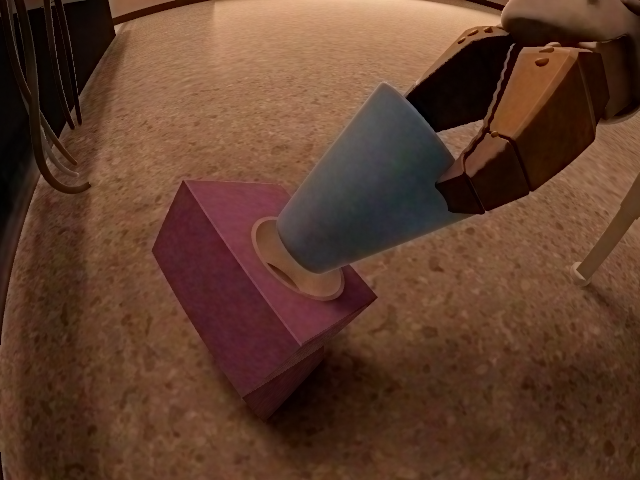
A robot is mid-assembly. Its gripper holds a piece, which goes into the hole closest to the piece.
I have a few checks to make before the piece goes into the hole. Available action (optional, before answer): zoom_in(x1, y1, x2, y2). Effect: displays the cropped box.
zoom_in(200, 60, 490, 350)
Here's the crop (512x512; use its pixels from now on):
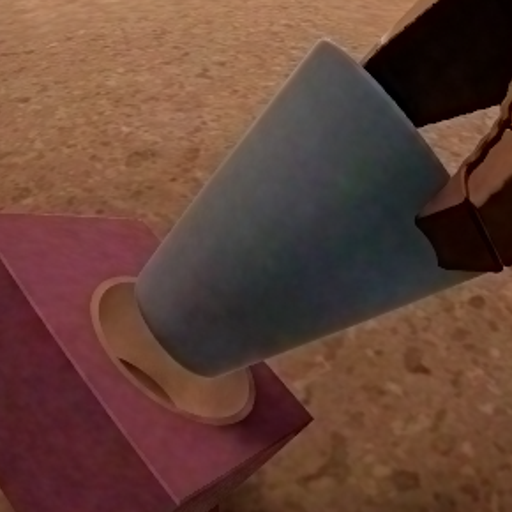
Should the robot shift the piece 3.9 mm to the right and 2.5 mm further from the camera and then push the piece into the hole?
No. Tilt the piece's rear end 12° to the left and 5° nearer to the camera, pivoting on its leading end. Then make that move, and guide it straight in.
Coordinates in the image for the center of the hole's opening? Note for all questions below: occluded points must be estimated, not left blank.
x=177, y=345
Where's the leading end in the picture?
x=177, y=326
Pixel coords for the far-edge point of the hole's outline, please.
x=202, y=313
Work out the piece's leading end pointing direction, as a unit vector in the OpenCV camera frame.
[-0.75, 0.56, 0.35]
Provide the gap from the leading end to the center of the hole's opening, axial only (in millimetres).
6.9
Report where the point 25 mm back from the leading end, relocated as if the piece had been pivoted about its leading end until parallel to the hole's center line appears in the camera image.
x=222, y=271
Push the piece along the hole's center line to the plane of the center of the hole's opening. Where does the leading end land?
x=166, y=340
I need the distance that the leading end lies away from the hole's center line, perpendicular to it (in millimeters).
4.6
